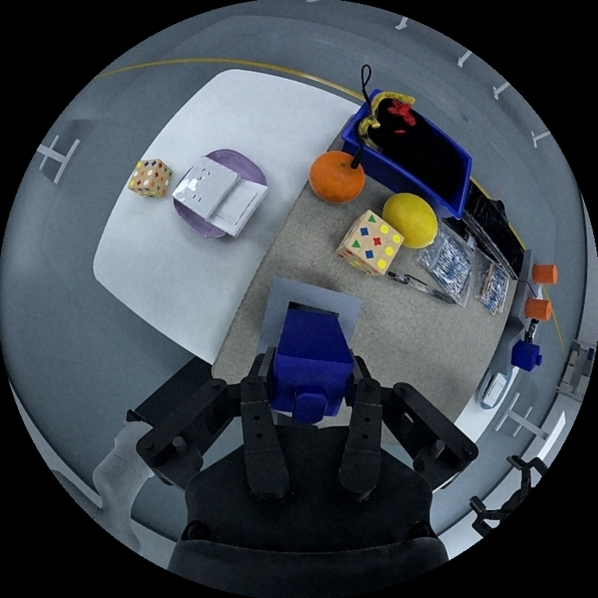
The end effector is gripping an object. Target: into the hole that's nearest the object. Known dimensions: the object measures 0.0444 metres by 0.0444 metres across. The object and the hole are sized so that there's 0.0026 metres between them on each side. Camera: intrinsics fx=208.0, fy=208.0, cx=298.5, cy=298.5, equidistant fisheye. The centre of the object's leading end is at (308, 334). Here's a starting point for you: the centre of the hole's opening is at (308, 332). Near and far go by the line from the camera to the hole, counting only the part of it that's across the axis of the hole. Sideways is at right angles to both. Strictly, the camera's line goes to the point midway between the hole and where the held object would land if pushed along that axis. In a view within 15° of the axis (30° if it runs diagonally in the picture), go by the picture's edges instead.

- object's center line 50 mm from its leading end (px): (308, 364)
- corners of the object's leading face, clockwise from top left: (287, 308), (336, 315), (327, 357), (281, 351)
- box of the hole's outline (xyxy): [277, 300, 339, 360]
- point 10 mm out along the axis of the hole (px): (309, 334)
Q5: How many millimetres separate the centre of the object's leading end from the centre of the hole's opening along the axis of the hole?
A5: Hard to tell from this far: about 0 to 17 mm. A closer look would help.
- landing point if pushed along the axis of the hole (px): (307, 332)
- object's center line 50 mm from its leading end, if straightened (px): (315, 352)
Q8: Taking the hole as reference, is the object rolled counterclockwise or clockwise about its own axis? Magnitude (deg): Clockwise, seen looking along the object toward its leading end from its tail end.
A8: counterclockwise, 6°
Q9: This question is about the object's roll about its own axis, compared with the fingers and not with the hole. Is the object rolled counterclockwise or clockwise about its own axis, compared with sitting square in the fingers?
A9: clockwise
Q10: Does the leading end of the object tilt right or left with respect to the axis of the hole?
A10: right
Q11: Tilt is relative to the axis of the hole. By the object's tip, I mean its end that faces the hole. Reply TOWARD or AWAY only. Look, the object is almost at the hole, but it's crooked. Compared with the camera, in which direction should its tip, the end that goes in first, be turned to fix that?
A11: AWAY
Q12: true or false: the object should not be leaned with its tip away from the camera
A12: false
